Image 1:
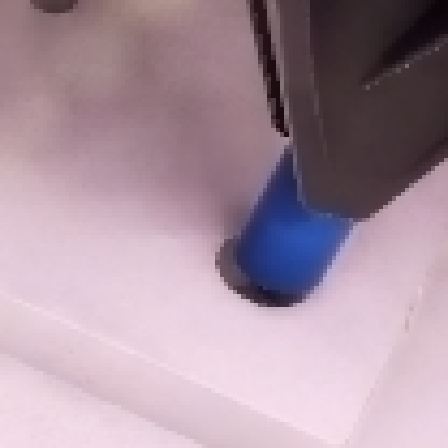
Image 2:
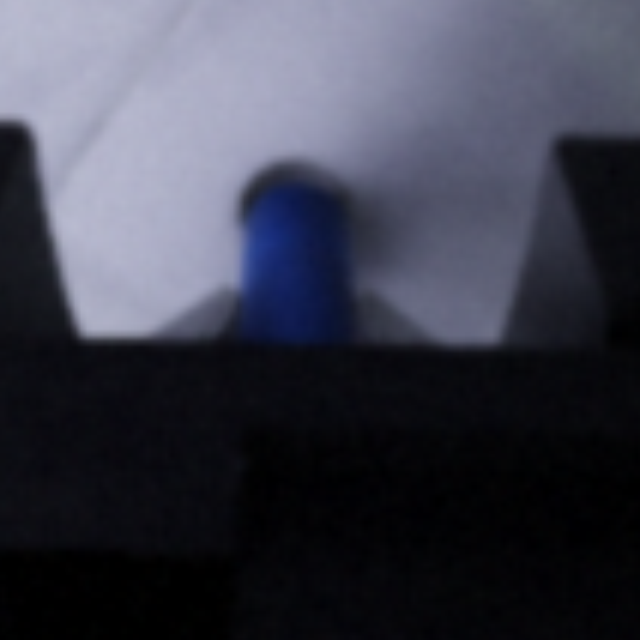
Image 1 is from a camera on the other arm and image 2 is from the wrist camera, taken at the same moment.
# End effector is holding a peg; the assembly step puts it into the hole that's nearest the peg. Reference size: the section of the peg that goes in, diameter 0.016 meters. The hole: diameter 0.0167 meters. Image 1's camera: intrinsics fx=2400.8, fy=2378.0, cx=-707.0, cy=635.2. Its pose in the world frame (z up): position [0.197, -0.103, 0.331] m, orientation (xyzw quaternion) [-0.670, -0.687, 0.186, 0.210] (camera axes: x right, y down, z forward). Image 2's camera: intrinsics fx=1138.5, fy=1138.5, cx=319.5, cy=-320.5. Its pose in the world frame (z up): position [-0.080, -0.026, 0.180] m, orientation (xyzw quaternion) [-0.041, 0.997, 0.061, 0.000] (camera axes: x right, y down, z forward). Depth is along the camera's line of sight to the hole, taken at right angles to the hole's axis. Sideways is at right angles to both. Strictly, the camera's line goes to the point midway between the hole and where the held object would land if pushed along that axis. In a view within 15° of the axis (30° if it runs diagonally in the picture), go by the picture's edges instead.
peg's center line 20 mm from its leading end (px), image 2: (295, 324)
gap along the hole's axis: 1.8 mm
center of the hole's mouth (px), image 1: (266, 269)
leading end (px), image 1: (278, 260)
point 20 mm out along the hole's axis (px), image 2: (292, 303)

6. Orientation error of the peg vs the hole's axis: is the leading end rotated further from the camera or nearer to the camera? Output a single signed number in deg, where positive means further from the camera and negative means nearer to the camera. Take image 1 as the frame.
0
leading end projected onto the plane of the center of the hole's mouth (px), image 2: (298, 224)
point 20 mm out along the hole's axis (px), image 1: (311, 190)
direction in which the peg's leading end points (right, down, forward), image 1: [-0.04, 0.54, 0.84]
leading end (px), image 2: (298, 231)
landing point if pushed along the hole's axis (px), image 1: (274, 267)
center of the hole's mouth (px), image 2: (295, 214)
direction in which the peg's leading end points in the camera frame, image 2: [0.00, -0.13, 0.99]
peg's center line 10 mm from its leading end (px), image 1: (301, 221)

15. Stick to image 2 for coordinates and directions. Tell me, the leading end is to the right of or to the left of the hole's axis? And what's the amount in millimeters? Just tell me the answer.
right, 0.5 mm
